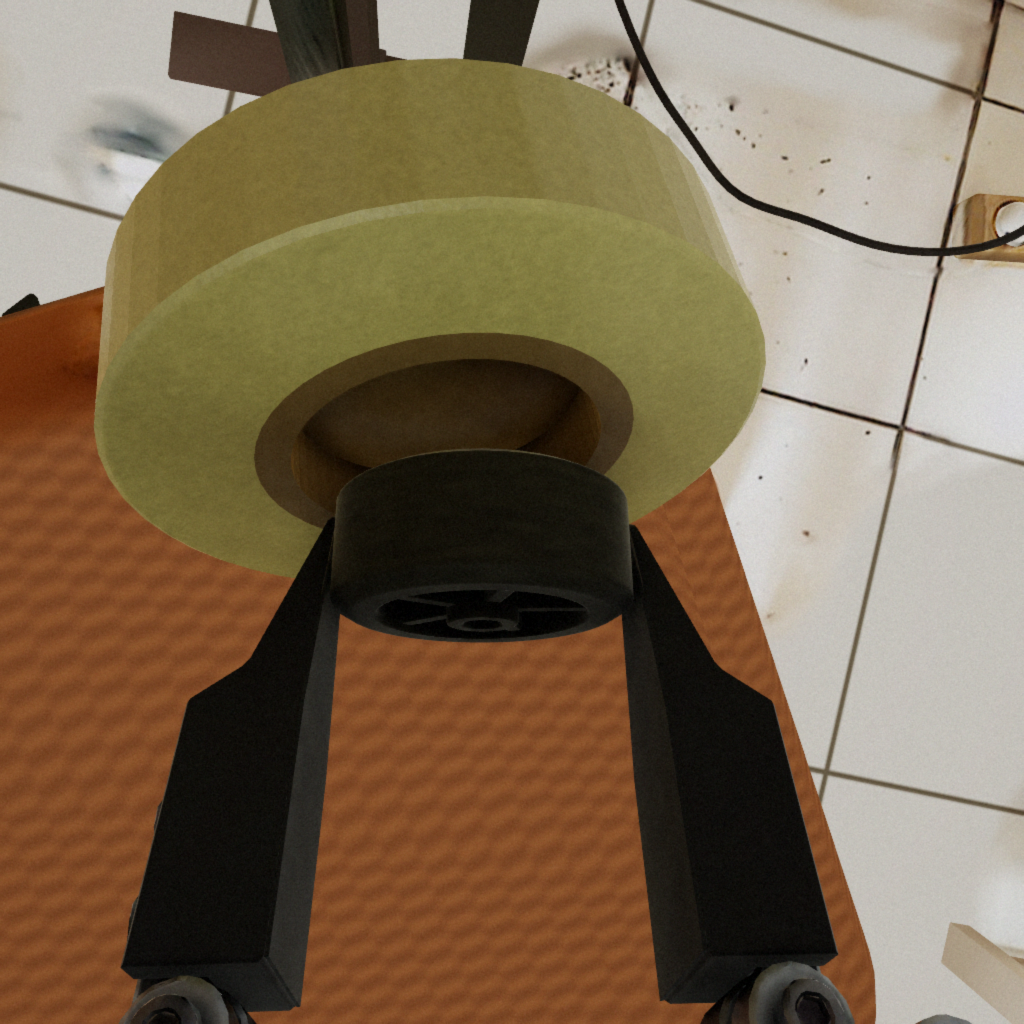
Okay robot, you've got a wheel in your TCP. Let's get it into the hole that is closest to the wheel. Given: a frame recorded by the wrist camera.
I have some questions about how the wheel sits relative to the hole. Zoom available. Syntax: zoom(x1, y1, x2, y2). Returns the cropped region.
zoom(100, 130, 720, 750)
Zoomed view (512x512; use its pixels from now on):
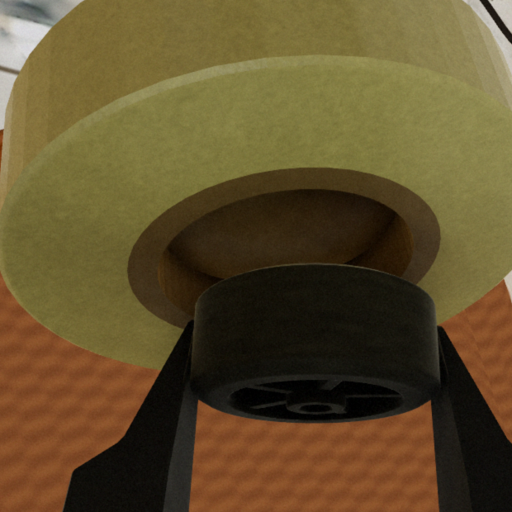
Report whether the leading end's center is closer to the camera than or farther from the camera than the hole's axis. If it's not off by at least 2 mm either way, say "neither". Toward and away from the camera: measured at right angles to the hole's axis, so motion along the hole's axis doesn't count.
neither
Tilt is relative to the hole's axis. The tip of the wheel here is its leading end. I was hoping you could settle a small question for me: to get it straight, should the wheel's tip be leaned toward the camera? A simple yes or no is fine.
No
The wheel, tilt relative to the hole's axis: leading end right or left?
right
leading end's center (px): x=316, y=300
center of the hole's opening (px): x=289, y=270
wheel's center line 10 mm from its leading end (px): x=316, y=355
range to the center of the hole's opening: 11.9 cm
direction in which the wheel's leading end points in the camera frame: [-0.01, -0.94, 0.35]
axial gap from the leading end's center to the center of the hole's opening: 7 mm
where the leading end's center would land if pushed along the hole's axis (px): x=310, y=266
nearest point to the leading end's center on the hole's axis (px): x=294, y=304
